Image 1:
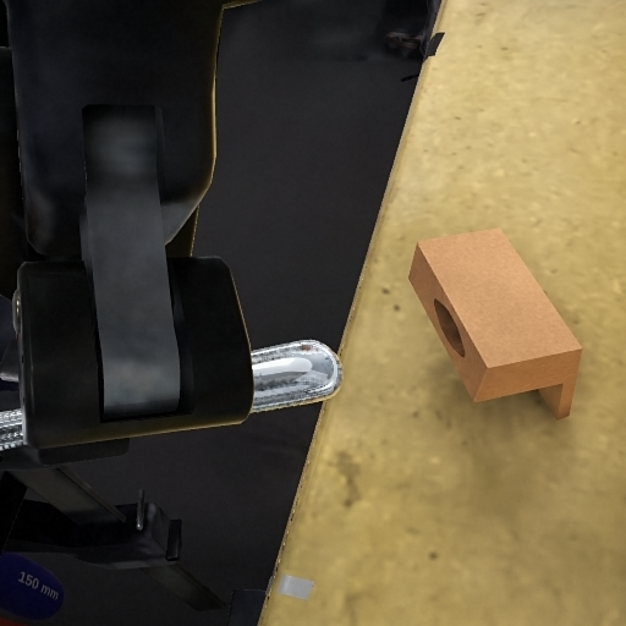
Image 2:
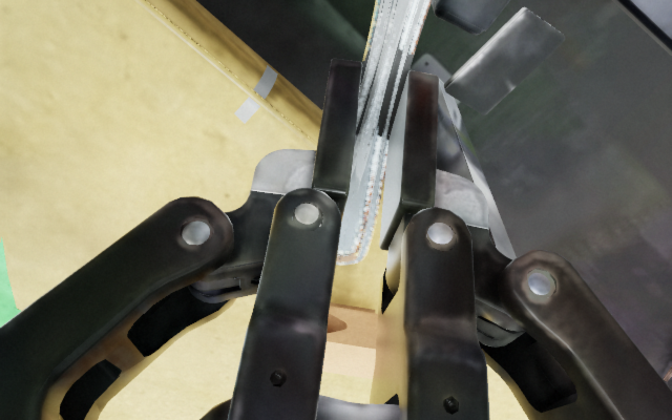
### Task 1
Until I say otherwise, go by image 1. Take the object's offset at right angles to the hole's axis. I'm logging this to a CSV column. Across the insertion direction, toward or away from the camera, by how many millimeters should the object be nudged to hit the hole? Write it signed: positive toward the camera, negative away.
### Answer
5.4
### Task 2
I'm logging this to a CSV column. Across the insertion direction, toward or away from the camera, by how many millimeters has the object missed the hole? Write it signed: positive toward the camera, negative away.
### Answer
-5.4
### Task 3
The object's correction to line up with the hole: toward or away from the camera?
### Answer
Toward
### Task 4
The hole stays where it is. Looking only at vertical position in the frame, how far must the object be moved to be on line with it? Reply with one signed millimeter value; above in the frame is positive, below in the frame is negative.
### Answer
+4.3 mm
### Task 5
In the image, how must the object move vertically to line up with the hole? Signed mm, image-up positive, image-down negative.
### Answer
+4.3 mm
